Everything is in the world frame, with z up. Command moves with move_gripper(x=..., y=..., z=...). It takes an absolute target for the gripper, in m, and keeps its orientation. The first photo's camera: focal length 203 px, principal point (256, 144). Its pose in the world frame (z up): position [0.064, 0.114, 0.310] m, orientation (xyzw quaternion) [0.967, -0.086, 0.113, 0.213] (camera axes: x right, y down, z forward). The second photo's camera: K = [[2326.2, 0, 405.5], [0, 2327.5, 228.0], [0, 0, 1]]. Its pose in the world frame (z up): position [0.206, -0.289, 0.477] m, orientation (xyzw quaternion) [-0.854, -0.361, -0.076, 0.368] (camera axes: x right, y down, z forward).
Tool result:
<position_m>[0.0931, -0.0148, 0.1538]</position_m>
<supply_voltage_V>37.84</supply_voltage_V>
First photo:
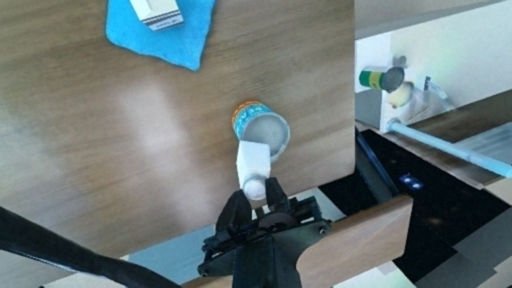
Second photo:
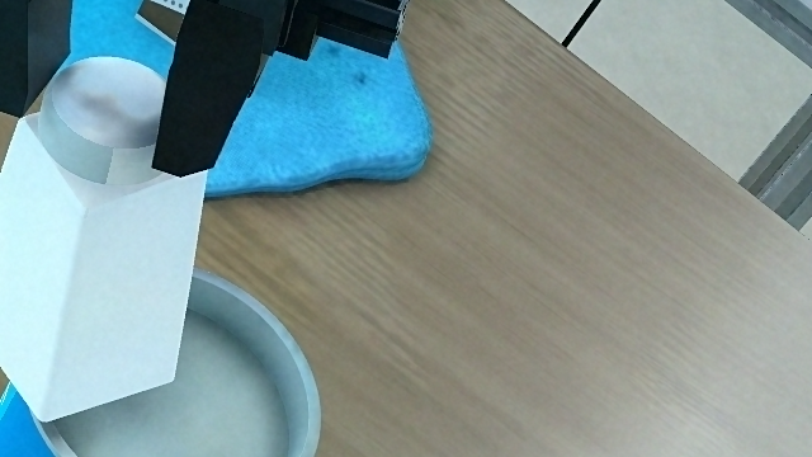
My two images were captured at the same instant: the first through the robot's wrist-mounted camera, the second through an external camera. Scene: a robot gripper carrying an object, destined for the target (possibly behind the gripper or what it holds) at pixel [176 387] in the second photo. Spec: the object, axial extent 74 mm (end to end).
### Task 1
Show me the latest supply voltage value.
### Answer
37.84 V
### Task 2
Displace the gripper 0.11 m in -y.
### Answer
move_gripper(x=0.0931, y=-0.1248, z=0.1538)
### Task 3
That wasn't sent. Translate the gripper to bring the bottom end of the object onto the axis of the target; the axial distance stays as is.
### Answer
move_gripper(x=0.1148, y=0.0006, z=0.1538)
